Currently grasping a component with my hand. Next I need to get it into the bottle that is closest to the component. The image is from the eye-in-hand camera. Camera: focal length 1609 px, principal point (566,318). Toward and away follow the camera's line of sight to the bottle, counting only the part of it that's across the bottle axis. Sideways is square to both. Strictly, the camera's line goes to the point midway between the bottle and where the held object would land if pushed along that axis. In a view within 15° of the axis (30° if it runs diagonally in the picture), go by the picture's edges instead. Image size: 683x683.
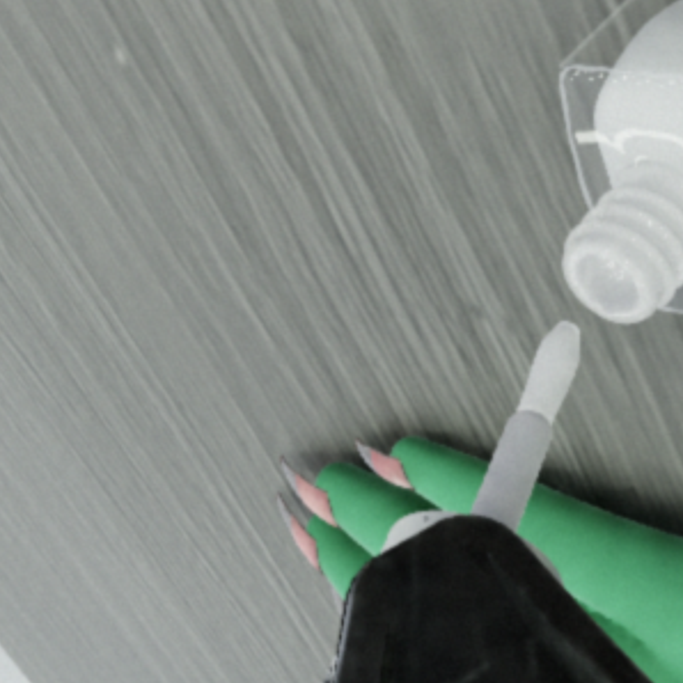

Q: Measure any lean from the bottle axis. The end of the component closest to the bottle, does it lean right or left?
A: It leans left.
